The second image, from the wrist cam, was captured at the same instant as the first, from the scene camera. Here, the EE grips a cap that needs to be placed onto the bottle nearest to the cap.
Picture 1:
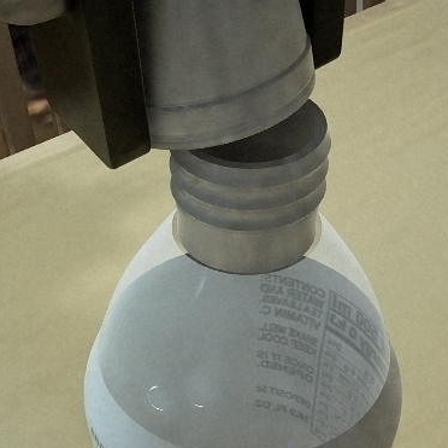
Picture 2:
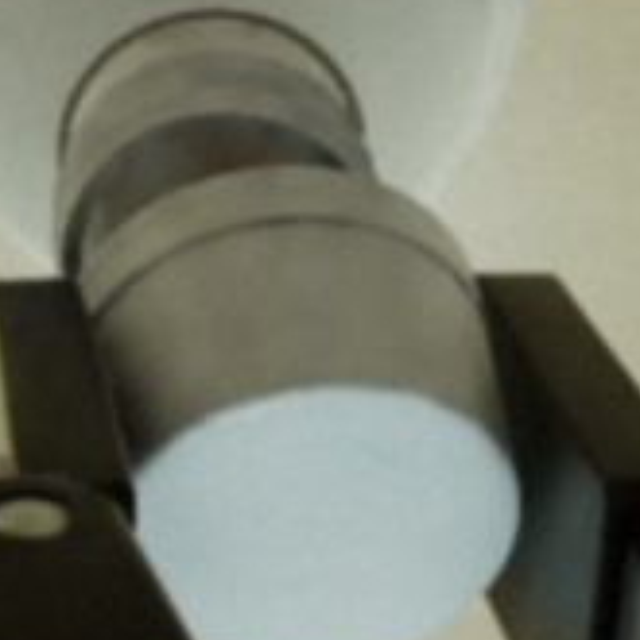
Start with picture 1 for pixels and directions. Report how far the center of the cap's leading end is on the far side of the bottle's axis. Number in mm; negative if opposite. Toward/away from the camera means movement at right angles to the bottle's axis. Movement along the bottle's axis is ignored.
+1.4
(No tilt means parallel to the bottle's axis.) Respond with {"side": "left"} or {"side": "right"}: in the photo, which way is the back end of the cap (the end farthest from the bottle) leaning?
{"side": "left"}
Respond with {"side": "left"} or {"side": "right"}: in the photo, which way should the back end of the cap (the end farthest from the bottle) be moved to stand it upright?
{"side": "right"}
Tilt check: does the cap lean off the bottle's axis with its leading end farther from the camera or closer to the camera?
Closer
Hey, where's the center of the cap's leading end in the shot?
(213, 98)
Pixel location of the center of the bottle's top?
(249, 123)
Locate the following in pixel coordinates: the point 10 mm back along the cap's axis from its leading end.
(200, 38)
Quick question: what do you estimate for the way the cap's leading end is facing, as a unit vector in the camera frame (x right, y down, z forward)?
[0.22, 0.74, 0.63]
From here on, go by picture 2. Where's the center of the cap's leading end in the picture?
(266, 331)
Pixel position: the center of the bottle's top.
(219, 258)
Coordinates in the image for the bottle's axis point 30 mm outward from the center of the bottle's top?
(235, 455)
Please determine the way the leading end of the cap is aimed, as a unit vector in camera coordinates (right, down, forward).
[-0.03, -0.64, 0.77]
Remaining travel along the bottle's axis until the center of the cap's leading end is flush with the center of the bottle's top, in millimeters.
3.6 mm
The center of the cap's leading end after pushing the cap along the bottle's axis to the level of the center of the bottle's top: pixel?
(264, 310)
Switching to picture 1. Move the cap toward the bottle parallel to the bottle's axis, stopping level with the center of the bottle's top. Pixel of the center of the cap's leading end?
(213, 118)
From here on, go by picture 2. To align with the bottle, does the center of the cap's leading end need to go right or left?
Left
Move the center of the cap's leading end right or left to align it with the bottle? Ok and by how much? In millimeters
3.1 mm left
